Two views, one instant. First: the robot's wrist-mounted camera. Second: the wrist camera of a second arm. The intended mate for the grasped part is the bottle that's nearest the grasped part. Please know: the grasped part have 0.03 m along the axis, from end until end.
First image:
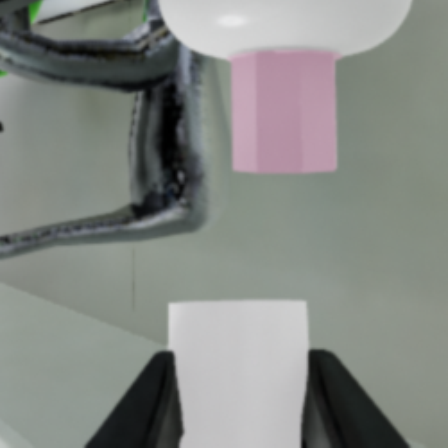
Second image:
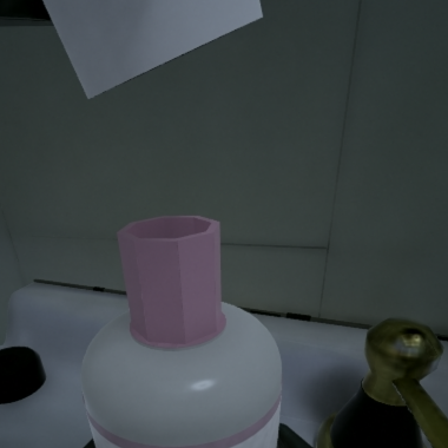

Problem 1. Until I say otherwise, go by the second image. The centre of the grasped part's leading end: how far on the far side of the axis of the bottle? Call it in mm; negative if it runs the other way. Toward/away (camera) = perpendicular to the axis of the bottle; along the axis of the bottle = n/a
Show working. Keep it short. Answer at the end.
The second image: leading end at [171, 60], bottle at [168, 226]
The first image: leading end at [237, 302], bottle at [285, 169]
Let g be the gap along the axis, d the offset away from the second image's camera, and s the offset to the right in the second image
s ≈ 2.6 mm
In the second image it looks 20.3 mm out along the axis: 0.97 g + 0.23 d = 20.3
In the first image it looks -8.7 mm across the axis (right is positive): 0.92 d - 0.4 s = -8.7
Solving: g = 22.9 mm, d = -8.3 mm
So: -8.3
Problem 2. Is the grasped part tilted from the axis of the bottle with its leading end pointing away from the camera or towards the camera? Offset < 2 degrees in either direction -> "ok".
Away
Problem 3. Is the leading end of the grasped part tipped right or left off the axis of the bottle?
Right
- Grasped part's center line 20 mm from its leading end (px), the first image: [239, 432]
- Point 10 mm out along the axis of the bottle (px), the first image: [286, 227]
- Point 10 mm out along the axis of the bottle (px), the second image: [162, 165]
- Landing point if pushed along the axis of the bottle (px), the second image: [184, 238]
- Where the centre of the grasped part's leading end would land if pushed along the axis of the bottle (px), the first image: [235, 170]
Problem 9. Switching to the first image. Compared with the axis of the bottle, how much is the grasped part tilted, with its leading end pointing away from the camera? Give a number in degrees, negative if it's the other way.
18
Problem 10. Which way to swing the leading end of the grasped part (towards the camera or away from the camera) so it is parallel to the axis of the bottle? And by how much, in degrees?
Towards, 18 degrees
